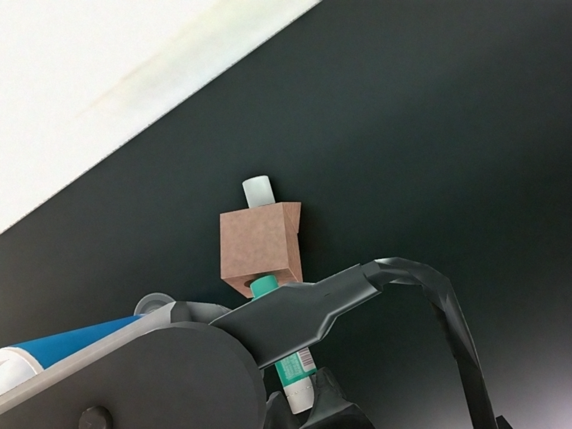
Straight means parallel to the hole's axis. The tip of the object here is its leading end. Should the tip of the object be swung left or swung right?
It should be swung right.

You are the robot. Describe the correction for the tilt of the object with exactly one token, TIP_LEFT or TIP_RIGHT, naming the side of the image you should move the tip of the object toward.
TIP_RIGHT

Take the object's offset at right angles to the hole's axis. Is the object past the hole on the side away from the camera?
No

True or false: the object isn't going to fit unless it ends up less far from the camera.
False

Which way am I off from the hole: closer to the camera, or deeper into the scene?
Closer to the camera.
